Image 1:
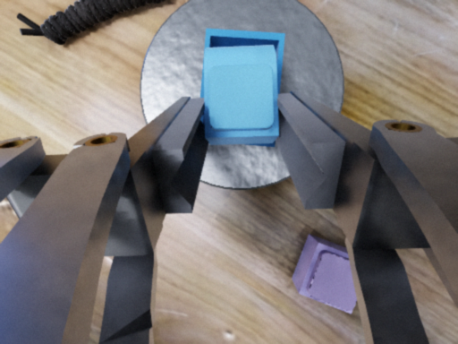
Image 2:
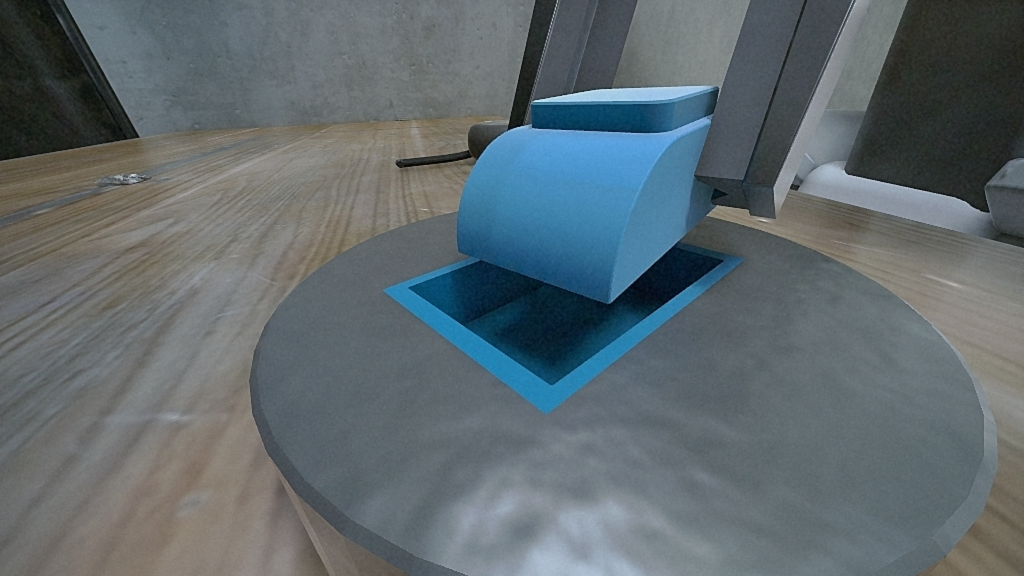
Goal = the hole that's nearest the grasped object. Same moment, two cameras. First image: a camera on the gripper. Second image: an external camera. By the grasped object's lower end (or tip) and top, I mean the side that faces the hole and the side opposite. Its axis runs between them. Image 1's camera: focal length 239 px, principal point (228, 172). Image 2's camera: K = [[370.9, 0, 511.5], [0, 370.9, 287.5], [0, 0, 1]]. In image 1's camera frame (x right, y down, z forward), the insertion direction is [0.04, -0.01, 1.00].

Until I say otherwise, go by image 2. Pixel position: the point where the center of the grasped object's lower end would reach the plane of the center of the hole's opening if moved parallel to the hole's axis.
(594, 261)
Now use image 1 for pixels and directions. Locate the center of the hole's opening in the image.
(240, 87)
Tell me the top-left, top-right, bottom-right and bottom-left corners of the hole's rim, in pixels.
(210, 35), (279, 40), (270, 139), (201, 133)
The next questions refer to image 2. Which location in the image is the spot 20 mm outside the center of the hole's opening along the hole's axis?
(578, 170)
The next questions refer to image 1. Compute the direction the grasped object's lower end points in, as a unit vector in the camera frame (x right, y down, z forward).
[0.04, 0.05, 1.00]
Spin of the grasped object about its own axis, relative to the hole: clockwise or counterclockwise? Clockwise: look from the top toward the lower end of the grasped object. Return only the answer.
Counterclockwise
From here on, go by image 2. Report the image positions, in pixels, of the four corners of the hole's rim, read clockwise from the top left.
(407, 287), (582, 222), (724, 260), (551, 386)
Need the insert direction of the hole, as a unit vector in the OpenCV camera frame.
[0.03, 0.88, 0.47]
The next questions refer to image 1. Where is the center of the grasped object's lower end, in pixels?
(240, 97)
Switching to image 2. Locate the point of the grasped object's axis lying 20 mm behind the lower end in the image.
(601, 121)
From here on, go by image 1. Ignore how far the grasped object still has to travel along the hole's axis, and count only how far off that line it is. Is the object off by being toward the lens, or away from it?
Toward the lens, 7.8 mm.
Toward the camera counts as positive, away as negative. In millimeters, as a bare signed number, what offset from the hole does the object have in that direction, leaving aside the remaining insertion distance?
7.8
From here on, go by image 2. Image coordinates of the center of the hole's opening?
(572, 273)
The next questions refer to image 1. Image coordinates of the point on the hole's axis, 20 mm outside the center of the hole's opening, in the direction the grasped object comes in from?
(240, 72)
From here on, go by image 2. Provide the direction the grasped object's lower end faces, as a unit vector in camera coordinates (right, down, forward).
[0.07, 0.86, 0.51]
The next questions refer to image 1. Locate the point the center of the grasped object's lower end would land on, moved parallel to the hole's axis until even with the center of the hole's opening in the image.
(240, 101)
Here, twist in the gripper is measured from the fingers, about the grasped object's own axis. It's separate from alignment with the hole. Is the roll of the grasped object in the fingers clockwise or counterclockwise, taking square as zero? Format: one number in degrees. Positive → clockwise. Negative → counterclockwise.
+1
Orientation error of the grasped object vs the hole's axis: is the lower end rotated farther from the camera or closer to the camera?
Closer
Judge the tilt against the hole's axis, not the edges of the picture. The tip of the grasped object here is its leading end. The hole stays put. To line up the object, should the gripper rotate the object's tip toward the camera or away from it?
Rotate the tip 3° away from the camera.
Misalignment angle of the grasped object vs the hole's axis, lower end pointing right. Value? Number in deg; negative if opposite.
0
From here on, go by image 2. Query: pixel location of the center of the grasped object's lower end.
(596, 227)
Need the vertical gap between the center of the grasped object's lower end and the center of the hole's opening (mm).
7.4 mm
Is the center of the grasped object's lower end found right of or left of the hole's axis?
Right
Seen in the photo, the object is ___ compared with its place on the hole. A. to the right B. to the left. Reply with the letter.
A
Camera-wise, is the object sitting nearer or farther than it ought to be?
farther
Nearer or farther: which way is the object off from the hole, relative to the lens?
Farther
